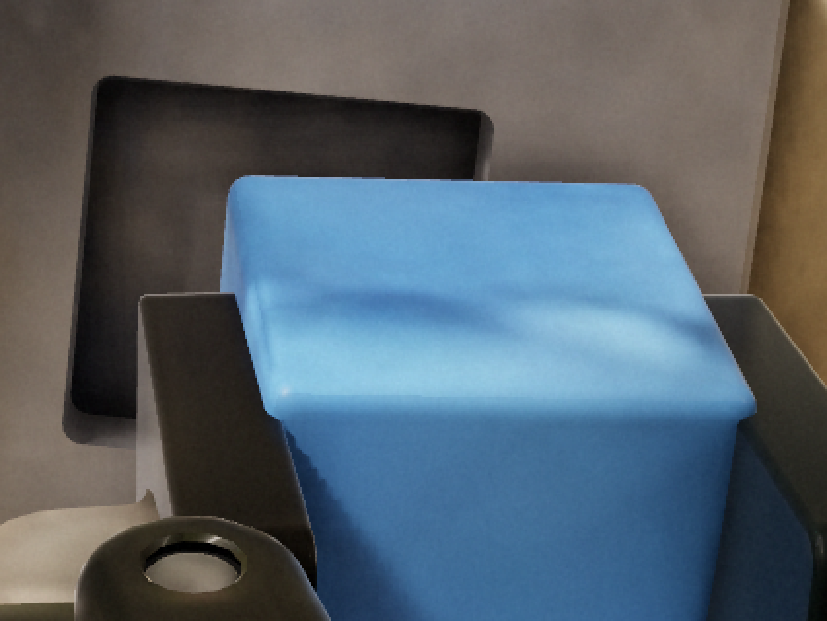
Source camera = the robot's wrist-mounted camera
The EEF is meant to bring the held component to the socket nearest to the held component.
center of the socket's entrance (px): (274, 279)
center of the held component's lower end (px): (418, 347)
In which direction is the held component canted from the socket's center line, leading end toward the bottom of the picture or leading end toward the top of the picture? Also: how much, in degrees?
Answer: up, 19 degrees
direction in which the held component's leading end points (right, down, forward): [-0.04, -0.50, 0.86]
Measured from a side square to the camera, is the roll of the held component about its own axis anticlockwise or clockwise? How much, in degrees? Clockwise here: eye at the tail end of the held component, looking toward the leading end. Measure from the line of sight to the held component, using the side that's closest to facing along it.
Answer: clockwise, 20 degrees
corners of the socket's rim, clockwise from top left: (93, 73), (496, 111), (451, 481), (60, 442)
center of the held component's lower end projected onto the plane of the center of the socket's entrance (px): (407, 315)
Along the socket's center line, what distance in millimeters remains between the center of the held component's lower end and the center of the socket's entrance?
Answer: Unclear from nearly end-on: about 0 to 21 mm. A look from the side would settle it.
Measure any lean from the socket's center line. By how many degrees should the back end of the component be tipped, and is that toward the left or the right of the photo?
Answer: 5°, toward the left.
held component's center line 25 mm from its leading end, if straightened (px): (447, 429)
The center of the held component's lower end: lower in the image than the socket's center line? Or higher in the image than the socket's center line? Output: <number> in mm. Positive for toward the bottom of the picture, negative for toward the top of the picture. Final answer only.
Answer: 3
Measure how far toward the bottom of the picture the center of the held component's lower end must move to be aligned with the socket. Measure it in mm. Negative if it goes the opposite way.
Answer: -3
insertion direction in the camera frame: [0.06, -0.20, 0.98]
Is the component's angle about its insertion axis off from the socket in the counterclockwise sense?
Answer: Yes.
